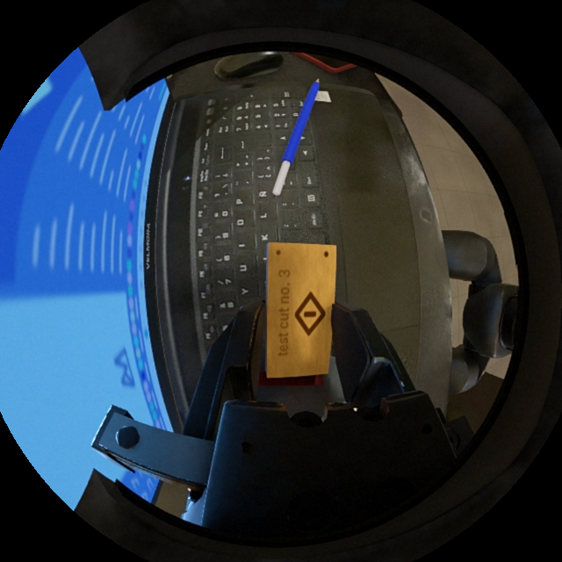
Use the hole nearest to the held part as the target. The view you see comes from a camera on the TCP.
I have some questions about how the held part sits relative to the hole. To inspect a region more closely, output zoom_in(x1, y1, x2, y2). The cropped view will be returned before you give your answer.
zoom_in(120, 170, 370, 420)
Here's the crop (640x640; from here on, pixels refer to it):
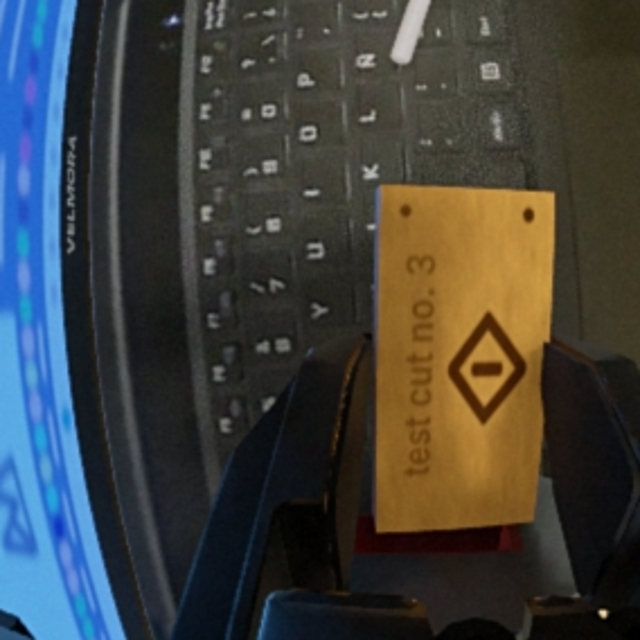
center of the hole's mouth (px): (428, 533)
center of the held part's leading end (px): (452, 518)
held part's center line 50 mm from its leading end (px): (463, 284)
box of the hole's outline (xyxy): [345, 514, 512, 551]
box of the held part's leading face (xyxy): [372, 502, 533, 534]
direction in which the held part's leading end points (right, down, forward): [-0.02, 1.00, 0.10]
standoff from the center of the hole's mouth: 6 mm
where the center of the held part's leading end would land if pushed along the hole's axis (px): (451, 537)

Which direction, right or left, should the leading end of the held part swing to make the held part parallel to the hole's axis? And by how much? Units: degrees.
left, 1°

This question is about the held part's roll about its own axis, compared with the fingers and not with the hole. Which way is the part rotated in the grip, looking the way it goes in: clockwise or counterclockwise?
counterclockwise

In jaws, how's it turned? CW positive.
-9°

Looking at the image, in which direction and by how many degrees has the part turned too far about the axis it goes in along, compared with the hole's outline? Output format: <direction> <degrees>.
counterclockwise 7

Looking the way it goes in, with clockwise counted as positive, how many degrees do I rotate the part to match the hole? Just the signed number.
+7

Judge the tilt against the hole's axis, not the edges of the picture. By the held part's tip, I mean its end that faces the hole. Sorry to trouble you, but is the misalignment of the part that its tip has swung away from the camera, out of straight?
No
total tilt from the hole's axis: 15°
